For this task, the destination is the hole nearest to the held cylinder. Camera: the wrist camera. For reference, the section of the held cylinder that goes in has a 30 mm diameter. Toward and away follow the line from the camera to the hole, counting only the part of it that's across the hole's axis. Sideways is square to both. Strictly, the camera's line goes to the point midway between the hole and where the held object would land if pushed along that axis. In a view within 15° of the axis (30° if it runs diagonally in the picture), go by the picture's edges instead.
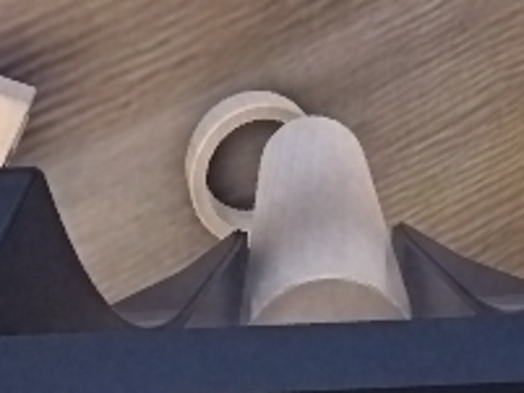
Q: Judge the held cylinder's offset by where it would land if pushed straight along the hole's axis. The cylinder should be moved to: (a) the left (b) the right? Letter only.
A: a
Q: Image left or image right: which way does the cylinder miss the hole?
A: Image right
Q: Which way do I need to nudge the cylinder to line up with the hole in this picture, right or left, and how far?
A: Left, 13.2 mm
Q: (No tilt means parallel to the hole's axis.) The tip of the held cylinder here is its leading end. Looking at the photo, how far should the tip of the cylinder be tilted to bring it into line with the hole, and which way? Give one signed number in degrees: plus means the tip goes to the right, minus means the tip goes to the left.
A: -11°
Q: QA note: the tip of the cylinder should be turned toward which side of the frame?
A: Left
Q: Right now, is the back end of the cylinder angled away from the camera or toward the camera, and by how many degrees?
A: Toward the camera, 9 degrees
